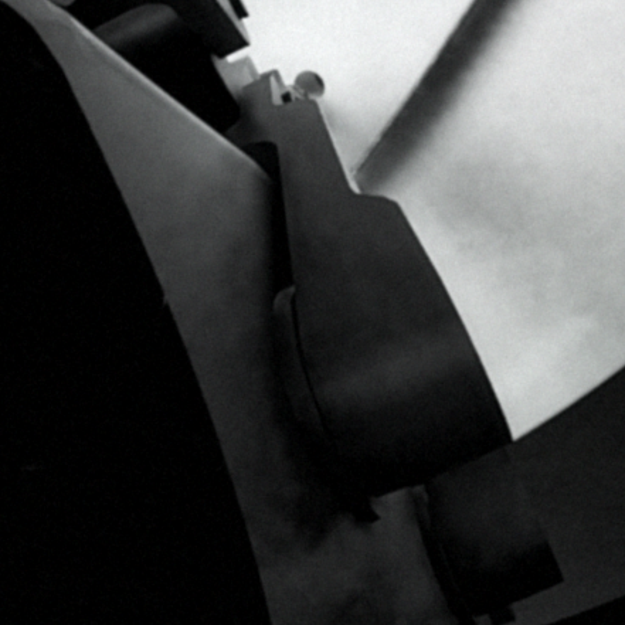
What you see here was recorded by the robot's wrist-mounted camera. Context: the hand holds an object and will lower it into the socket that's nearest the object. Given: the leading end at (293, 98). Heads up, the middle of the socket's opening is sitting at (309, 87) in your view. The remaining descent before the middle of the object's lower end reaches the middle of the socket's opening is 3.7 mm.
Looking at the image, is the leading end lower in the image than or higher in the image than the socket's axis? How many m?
0.002 m lower

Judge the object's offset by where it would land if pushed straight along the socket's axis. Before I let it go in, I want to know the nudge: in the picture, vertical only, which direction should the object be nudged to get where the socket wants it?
Up

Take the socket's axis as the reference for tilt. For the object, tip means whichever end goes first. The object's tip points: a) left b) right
a

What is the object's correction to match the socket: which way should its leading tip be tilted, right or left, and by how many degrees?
Right, 10 degrees

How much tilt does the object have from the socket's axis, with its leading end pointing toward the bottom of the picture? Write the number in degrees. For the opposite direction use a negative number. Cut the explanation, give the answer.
-3

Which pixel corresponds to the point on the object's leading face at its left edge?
(278, 96)

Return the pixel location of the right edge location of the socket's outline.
(324, 89)

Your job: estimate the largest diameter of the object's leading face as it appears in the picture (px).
32

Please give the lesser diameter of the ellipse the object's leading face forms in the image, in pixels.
28

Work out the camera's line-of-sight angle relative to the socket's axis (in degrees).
29

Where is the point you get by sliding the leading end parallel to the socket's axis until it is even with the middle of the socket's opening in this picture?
(299, 94)

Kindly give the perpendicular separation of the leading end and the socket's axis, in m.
0.004
